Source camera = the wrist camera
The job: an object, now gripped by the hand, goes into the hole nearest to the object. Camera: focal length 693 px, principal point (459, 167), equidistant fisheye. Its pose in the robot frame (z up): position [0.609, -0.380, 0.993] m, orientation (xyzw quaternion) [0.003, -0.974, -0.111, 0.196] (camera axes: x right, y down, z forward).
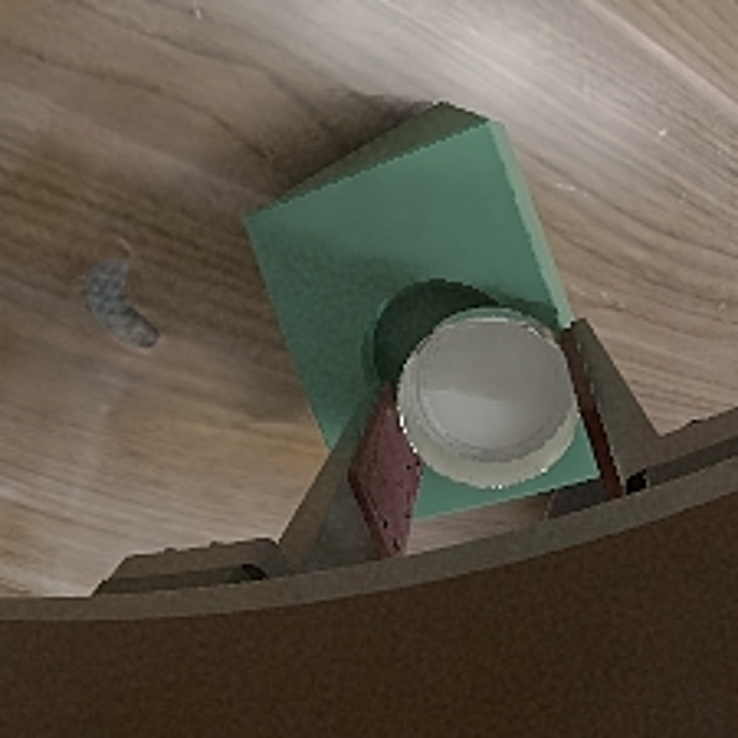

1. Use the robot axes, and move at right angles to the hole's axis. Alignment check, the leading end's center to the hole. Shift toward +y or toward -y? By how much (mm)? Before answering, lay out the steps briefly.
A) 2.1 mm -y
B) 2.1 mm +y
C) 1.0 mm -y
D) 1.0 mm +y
Move to the right ≈ -12.7 mm, along [-0.82, -0.09, 0.57]
Move toward the bottom of the picture ≈ -3.3 mm, along [0.04, 0.98, 0.21]
y: -12.7 × -0.09 + -3.3 × 0.98 = -2.1 mm
So: A
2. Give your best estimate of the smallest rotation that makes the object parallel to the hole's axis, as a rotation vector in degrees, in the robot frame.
[-1, 7, 2]
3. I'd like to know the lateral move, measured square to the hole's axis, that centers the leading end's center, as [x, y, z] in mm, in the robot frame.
[10.3, -2.0, -8.0]
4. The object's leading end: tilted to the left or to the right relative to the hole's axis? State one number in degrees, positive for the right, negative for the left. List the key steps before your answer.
Leading end at (491, 387)
10 mm back along its center line: (488, 400)
If it were straight, that would be at (482, 401)
The difference has a component of 6.0 px to the right
At about 4.61 px/mm, that's 6.0 / 4.61 = 1.3 mm
Its tail end leans asin(1.3 / 10) = 7° that way, so its leading end points to the left
So: -7
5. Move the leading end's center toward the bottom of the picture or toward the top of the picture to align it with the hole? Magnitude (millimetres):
3.3 mm up
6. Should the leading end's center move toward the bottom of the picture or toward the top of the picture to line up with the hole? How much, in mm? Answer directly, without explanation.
3.3 mm up
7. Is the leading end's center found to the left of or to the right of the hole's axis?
Right
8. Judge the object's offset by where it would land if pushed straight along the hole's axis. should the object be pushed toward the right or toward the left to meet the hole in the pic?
toward the left
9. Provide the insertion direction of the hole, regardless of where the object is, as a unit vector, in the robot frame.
[-0.58, 0.19, -0.79]
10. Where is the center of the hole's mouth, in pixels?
(442, 364)
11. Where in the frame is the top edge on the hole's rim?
(441, 280)
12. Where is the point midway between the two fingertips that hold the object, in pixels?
(491, 397)
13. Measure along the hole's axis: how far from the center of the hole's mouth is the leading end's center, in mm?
5.1 mm
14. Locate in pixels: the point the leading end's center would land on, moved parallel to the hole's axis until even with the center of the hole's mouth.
(494, 380)
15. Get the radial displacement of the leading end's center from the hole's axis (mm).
13.2
